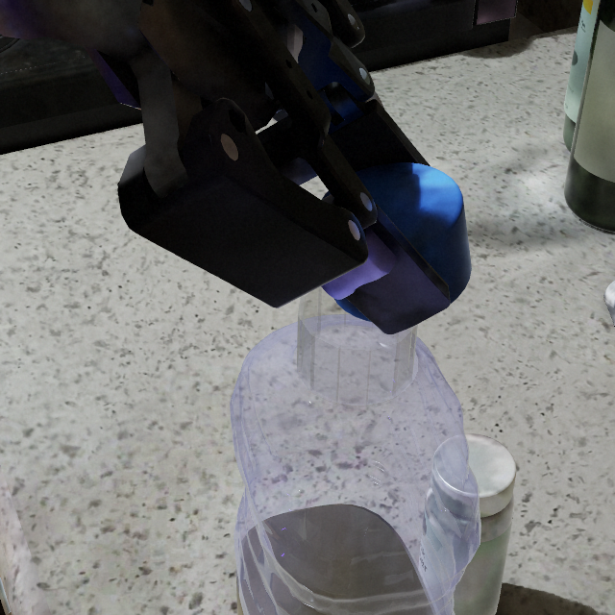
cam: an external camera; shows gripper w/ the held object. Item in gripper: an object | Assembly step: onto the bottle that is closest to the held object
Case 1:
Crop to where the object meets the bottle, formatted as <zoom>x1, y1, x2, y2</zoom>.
<zoom>250, 100, 570, 420</zoom>
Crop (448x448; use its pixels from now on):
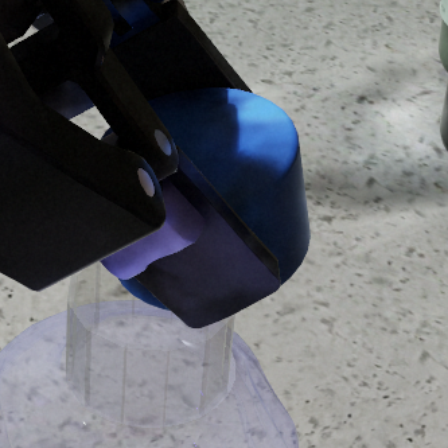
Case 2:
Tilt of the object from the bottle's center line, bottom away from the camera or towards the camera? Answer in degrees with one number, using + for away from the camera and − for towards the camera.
3
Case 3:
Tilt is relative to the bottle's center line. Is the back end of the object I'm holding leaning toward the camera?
Yes.
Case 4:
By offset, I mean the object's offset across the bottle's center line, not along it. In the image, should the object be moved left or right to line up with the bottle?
Left
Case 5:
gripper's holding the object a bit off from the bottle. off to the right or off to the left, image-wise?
to the right
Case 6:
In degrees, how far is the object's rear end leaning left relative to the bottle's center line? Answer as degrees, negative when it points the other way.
11
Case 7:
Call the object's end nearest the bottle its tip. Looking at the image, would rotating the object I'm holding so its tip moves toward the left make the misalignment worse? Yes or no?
No
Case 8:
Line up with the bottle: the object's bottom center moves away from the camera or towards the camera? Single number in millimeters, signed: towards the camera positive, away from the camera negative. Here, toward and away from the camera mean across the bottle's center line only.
6
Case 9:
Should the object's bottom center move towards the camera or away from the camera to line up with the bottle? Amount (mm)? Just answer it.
towards, 6 mm
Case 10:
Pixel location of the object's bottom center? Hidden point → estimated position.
(210, 247)
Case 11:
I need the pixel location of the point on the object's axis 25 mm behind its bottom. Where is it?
(194, 154)
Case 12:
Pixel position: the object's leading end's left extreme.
(112, 255)
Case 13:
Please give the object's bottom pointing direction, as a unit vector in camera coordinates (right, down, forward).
[0.18, 0.73, 0.66]
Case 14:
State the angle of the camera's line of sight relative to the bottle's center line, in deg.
50°
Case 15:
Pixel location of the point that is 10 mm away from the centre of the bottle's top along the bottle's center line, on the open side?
(154, 257)
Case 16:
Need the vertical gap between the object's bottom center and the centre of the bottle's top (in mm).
9 mm
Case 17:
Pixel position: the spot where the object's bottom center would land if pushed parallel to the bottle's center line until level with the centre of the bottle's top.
(207, 280)
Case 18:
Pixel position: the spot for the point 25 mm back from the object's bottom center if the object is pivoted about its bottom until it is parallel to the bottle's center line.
(219, 150)
